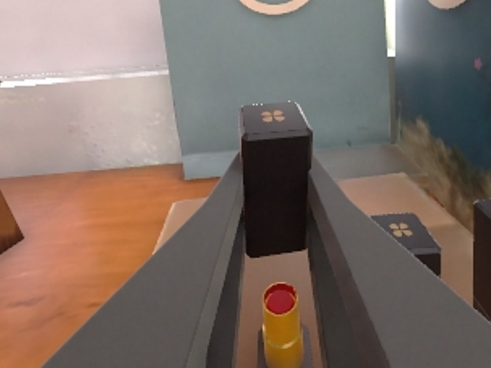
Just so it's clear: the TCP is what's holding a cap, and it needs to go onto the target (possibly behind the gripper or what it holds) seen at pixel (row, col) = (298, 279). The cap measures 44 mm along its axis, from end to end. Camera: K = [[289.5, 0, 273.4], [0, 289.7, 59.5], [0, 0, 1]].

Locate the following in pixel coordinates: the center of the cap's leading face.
(273, 227)
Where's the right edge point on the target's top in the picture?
(297, 295)
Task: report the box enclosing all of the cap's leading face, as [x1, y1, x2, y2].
[242, 201, 310, 259]
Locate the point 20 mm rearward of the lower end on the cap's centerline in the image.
(273, 180)
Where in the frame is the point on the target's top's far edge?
(278, 282)
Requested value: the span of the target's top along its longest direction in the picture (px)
36
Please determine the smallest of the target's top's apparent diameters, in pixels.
33
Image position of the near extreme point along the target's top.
(281, 315)
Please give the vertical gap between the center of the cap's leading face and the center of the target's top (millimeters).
28.6
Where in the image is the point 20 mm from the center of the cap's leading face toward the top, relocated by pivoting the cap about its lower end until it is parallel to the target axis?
(269, 174)
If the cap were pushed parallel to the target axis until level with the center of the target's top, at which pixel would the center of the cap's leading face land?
(279, 299)
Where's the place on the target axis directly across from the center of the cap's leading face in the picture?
(274, 226)
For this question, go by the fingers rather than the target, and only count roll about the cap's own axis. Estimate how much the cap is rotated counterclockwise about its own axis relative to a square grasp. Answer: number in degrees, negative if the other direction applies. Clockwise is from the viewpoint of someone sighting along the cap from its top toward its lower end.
8
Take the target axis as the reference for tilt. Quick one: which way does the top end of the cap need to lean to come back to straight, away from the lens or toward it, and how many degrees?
Away from the lens, 11°
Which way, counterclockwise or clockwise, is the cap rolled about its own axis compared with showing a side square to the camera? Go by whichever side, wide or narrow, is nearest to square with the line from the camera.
counterclockwise
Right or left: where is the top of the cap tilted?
right
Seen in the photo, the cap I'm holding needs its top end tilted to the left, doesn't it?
Yes
